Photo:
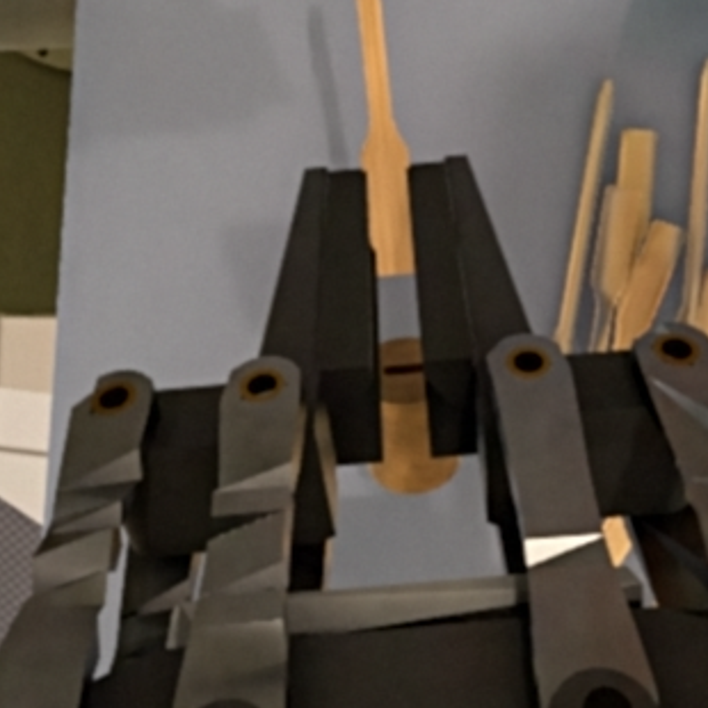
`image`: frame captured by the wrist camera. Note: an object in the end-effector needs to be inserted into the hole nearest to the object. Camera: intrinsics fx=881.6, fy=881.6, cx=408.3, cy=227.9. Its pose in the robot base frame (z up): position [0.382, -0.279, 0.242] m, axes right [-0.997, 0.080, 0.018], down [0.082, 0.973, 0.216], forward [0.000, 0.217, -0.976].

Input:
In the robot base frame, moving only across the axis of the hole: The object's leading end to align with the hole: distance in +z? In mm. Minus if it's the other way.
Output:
+2
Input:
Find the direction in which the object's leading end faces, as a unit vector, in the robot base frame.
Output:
[-0.01, 0.94, -0.35]
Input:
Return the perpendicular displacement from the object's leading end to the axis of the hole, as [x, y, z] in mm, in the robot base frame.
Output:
[0.0, 0.7, 1.8]
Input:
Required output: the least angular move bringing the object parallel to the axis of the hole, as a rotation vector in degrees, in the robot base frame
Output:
[0, 0, 0]
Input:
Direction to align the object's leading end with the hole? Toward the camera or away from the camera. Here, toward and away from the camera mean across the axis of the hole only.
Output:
Toward
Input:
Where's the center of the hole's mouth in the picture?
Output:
[405, 369]
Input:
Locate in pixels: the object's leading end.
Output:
[396, 271]
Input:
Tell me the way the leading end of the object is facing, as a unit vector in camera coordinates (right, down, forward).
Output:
[0.08, 0.83, 0.55]
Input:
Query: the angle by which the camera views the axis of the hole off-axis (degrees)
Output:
47.7°
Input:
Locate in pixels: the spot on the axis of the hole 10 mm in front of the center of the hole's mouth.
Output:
[402, 334]
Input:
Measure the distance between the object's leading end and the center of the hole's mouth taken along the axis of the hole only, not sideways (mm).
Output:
26 mm
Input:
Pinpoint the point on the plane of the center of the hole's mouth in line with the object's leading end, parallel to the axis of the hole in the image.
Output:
[405, 363]
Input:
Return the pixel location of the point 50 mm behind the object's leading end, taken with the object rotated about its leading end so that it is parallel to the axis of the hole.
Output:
[375, 43]
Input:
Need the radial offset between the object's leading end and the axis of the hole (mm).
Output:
2 mm
